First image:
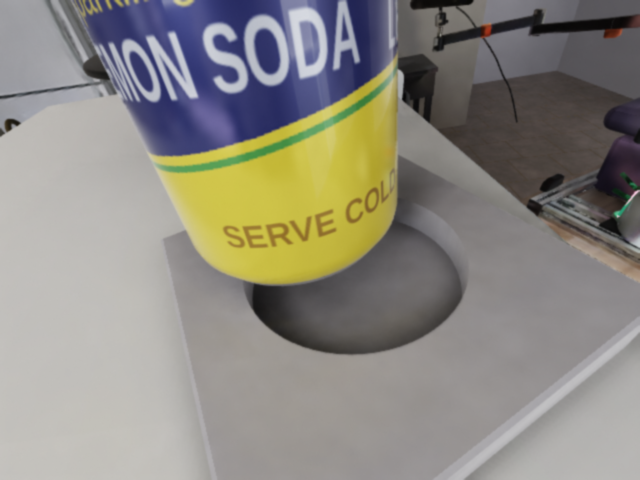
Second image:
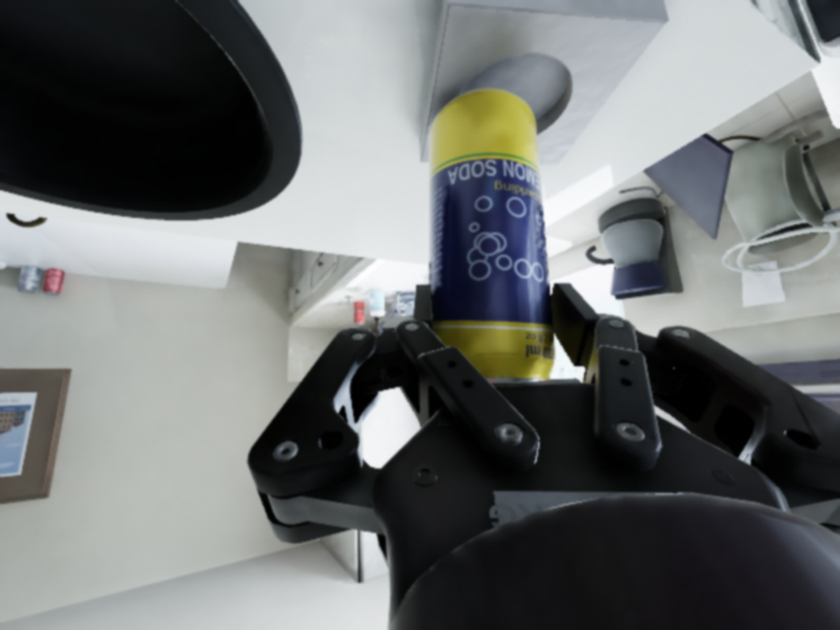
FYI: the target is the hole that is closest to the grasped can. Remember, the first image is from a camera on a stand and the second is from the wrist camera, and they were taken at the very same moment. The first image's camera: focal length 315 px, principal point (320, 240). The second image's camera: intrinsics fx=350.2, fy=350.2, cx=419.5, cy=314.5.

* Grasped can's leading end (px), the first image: (298, 227)
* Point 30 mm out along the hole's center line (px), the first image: (342, 158)
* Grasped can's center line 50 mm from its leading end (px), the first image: (254, 35)
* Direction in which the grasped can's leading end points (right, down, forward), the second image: [0.01, -0.97, 0.24]
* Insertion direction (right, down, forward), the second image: [-0.05, -0.97, 0.22]
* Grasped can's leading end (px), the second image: (480, 125)
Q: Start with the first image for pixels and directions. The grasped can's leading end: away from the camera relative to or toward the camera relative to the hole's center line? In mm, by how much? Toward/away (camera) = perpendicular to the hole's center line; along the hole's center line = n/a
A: Away, 10 mm
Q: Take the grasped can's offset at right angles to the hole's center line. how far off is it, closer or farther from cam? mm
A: farther, 10 mm
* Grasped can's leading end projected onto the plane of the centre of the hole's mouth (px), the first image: (300, 237)
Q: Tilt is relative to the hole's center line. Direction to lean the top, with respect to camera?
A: Toward the camera.
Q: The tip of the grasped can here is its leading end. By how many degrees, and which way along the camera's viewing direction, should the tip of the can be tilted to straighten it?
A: 3° away from the camera
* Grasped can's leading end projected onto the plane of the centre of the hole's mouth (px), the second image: (480, 118)
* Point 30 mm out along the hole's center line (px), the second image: (517, 154)
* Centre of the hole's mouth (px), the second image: (510, 107)
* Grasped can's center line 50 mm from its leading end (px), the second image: (483, 204)
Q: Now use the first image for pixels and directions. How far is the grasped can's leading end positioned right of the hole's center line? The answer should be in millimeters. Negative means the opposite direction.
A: -14
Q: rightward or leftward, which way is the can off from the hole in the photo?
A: leftward
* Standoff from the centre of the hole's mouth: 4 mm
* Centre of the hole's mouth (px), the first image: (350, 253)
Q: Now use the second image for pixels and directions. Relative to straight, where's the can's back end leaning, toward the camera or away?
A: It's leaning toward the camera.
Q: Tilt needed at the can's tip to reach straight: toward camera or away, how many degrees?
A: Toward, 2°
